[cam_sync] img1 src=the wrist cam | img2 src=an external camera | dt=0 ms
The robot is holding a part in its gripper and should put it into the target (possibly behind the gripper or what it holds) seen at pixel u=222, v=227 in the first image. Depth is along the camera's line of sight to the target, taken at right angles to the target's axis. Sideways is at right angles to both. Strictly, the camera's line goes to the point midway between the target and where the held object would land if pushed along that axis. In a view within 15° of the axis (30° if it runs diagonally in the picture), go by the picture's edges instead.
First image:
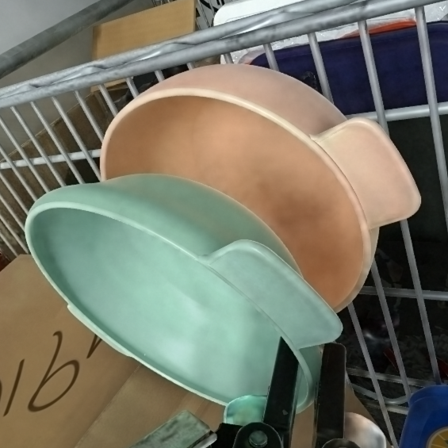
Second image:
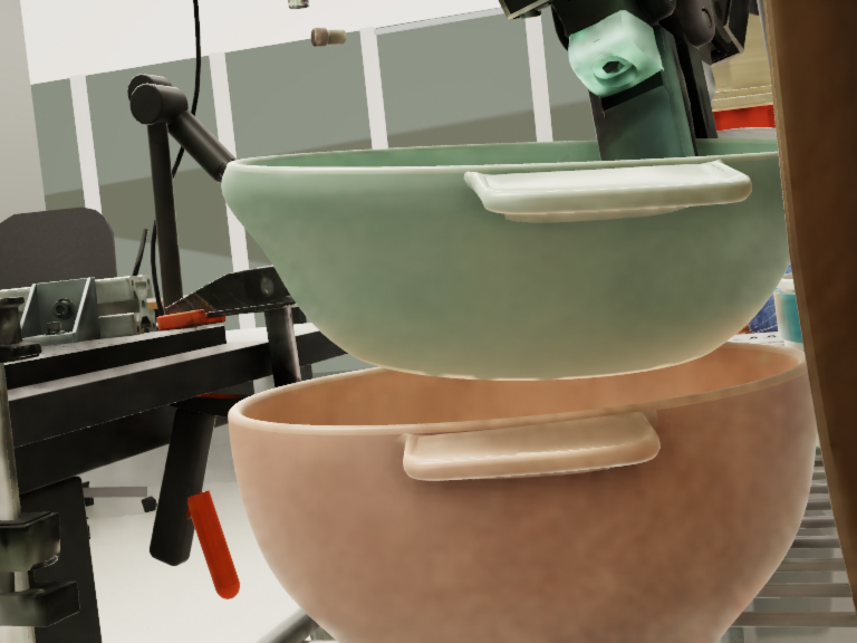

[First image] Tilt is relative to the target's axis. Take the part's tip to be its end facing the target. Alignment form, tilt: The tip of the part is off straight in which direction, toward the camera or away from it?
The tip is off straight by 8° toward the camera.

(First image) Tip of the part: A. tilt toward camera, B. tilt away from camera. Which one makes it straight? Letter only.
B

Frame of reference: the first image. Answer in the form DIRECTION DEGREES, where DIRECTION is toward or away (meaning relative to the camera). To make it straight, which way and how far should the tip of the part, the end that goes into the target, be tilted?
away 8

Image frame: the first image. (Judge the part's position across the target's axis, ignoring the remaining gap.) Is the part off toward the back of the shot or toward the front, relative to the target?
Toward the back

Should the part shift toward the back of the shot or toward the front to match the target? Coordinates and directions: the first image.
Toward the front

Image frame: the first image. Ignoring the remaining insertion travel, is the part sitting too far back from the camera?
Yes.
